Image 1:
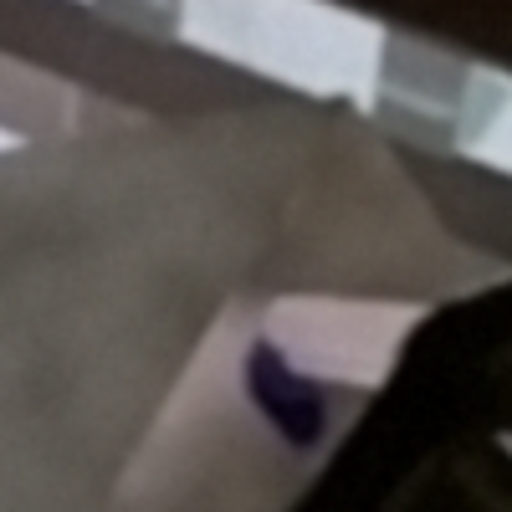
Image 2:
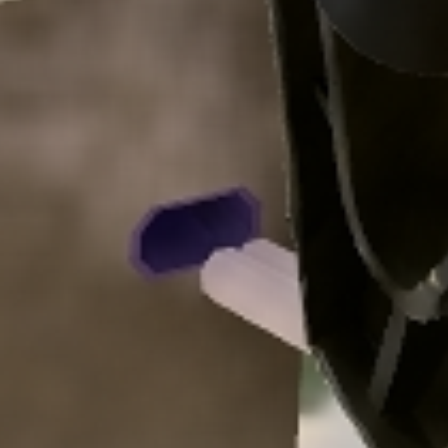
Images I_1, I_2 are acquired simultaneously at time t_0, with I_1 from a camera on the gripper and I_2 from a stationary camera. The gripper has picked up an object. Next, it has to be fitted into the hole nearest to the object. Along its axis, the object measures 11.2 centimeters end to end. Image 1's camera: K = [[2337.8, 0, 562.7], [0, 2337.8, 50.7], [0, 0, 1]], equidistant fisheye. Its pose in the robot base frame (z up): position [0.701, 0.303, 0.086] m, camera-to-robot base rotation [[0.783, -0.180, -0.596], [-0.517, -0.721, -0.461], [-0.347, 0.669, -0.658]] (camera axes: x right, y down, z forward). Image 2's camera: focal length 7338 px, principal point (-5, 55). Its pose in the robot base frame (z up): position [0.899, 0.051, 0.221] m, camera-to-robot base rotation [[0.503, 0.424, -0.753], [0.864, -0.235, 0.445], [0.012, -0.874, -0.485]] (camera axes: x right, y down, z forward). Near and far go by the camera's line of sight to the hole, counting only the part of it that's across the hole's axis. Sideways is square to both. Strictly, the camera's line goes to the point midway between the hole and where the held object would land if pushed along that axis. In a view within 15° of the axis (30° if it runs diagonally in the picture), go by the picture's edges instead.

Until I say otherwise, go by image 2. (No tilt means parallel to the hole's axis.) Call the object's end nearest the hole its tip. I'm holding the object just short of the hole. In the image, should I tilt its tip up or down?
Up
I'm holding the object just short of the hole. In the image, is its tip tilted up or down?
Down
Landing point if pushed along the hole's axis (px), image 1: (283, 335)
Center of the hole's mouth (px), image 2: (195, 233)
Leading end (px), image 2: (239, 270)
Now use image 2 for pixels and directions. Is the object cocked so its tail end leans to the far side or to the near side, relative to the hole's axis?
Near side
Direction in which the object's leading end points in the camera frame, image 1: [-0.70, 0.02, 0.71]
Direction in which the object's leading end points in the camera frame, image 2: [-0.47, -0.23, 0.85]
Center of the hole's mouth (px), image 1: (287, 395)
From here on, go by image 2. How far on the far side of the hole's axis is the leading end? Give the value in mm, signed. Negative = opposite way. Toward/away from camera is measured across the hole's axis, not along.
3
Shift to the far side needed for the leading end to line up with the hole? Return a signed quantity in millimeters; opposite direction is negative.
-3
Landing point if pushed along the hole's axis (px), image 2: (232, 263)
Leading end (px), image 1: (294, 334)
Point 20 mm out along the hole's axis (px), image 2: (373, 408)
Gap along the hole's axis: 1 mm
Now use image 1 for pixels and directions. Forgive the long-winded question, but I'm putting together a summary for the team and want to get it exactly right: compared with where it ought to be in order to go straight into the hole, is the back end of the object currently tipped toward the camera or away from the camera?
Toward
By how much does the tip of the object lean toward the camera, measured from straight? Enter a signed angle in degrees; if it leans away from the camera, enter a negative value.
-10°
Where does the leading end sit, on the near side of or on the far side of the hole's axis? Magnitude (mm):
0 mm
